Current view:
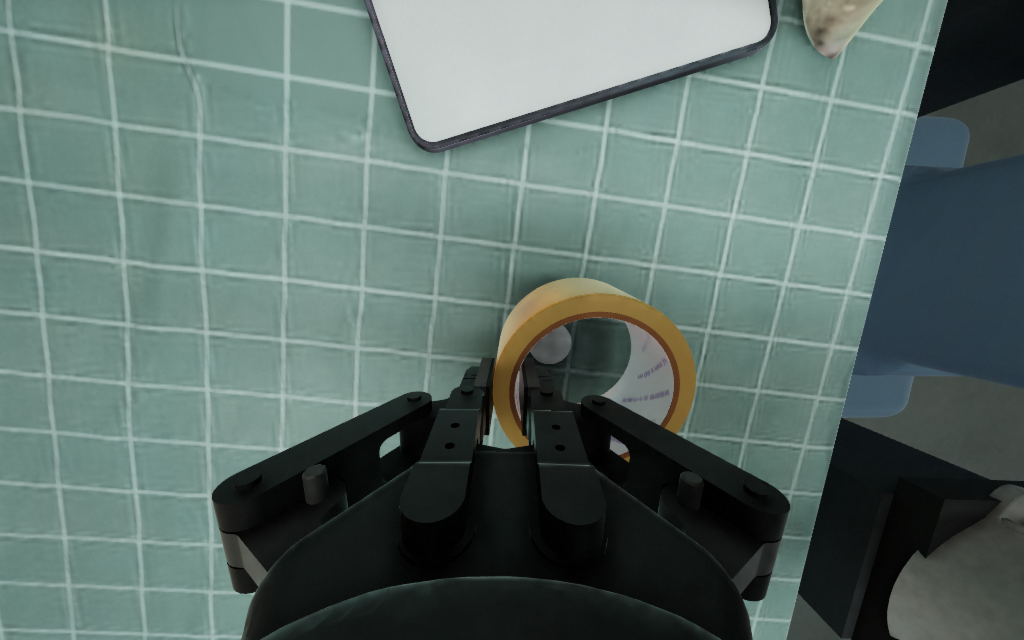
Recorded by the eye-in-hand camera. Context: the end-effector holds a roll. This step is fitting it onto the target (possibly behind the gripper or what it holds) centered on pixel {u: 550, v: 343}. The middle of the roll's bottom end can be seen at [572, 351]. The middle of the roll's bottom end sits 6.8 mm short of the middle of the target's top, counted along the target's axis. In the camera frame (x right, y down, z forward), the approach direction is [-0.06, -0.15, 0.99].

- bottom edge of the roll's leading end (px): [569, 416]
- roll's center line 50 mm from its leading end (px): [591, 389]
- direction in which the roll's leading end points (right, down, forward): [0.01, -0.26, 0.96]
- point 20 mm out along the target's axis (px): [557, 351]
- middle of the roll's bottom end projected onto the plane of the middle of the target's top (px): [570, 348]
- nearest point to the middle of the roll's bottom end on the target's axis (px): [552, 346]

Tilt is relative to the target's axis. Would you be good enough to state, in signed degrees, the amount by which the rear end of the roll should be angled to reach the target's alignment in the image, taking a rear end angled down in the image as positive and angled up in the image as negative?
-7°

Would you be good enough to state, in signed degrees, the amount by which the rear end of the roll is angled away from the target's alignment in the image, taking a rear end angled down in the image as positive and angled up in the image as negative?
+7°

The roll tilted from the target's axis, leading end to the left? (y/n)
no

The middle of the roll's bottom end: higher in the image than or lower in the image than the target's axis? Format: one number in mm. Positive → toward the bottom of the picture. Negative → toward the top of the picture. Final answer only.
3.6

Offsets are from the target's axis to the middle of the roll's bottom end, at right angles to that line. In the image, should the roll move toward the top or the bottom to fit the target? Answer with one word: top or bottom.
top
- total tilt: 8°
